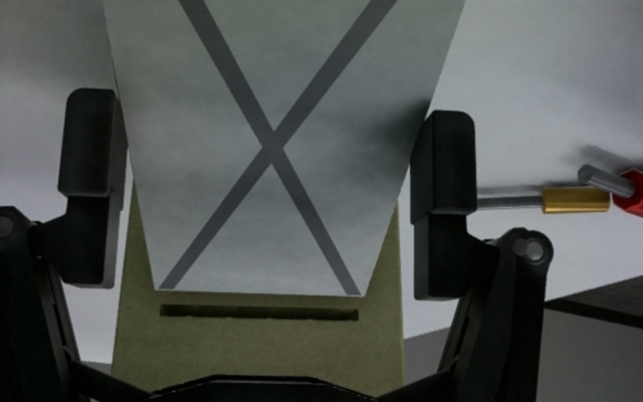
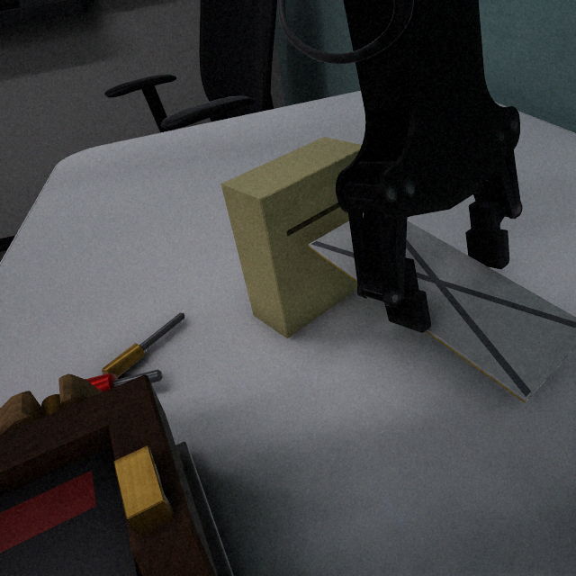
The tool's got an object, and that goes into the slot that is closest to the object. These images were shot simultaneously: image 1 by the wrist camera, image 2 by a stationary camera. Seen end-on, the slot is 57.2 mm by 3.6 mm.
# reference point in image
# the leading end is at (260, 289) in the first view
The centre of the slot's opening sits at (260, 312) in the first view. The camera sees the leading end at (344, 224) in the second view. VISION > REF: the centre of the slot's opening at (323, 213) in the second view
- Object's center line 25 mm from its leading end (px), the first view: (264, 242)
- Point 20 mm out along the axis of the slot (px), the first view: (260, 294)
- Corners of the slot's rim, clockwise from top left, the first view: (160, 303), (358, 309), (358, 321), (159, 316)
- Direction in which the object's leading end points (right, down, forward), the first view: [-0.11, 0.56, 0.82]
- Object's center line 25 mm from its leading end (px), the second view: (378, 245)
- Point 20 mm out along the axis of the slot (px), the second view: (348, 222)
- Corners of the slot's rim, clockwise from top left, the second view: (286, 231), (356, 192), (356, 197), (287, 236)
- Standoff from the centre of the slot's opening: 17.2 mm
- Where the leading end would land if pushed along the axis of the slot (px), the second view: (323, 216)
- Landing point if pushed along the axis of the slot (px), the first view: (260, 306)
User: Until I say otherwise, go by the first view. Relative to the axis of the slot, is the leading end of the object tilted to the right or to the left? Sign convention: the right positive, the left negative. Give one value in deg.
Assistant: -1
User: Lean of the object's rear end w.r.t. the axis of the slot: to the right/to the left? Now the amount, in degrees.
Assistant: 1° right
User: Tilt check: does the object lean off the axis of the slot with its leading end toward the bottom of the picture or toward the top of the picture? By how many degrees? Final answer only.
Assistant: 11° down
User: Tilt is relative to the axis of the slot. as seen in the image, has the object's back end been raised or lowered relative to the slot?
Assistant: it's been raised.
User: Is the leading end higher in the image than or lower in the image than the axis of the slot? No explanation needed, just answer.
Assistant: Higher
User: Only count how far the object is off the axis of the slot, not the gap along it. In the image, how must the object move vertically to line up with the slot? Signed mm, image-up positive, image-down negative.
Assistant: -2.0 mm
